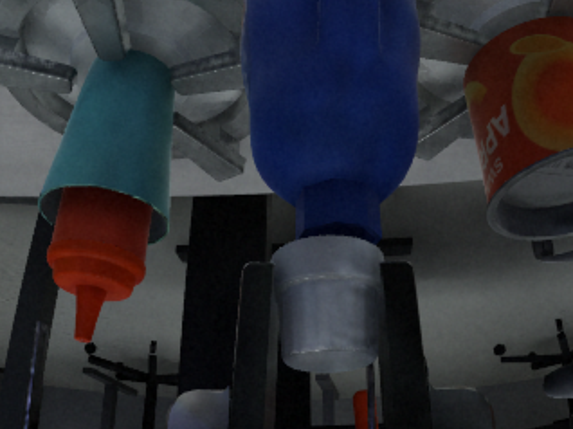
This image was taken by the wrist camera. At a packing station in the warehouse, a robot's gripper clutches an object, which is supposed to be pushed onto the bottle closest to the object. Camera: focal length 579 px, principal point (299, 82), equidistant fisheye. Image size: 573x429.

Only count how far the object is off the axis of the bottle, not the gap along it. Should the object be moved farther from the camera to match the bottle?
Yes
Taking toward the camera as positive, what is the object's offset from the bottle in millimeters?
2.6 mm
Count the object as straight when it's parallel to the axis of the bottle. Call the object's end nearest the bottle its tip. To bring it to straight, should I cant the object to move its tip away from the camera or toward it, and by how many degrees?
Tip toward the camera, 3.0°
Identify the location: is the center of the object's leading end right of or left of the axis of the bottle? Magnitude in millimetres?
left, 2.7 mm
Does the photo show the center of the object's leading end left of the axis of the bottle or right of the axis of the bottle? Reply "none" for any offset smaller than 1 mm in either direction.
left
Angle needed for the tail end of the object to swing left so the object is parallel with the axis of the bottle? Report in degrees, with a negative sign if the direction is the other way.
0.1
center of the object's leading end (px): (327, 260)
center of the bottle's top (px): (338, 241)
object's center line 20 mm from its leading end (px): (329, 346)
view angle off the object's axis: 64.1°
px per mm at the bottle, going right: 4.4
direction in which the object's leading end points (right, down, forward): [0.00, -0.73, 0.69]
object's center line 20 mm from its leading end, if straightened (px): (329, 347)
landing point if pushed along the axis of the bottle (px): (326, 237)
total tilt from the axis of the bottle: 3.0°
